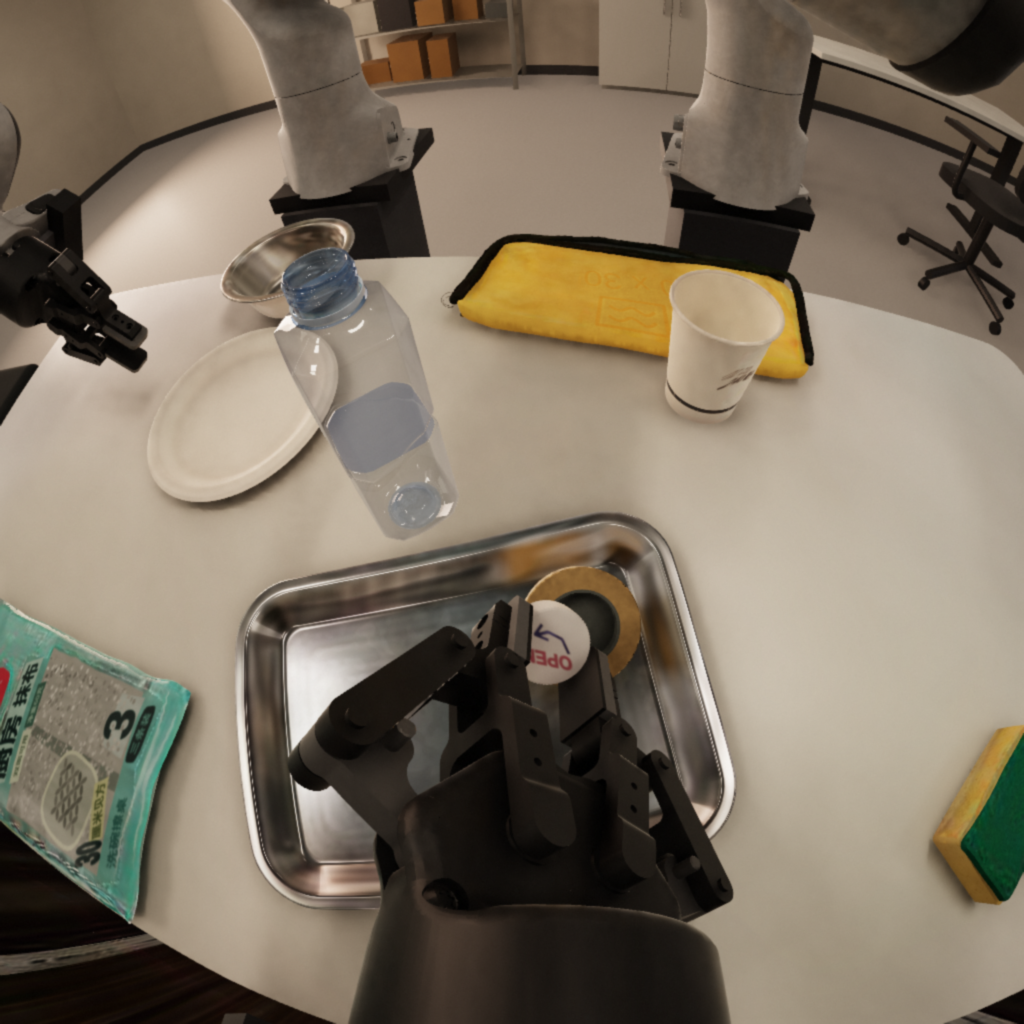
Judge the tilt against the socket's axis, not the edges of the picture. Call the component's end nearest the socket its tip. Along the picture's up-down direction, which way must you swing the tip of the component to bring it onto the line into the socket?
Downward
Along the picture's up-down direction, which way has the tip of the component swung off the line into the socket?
Upward
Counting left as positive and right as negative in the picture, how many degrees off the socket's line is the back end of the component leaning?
-13.4°
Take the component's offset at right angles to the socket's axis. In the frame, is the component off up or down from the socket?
up
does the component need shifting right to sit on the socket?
yes
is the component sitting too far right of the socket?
no
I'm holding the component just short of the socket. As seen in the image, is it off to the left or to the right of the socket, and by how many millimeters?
To the left, 18.9 mm
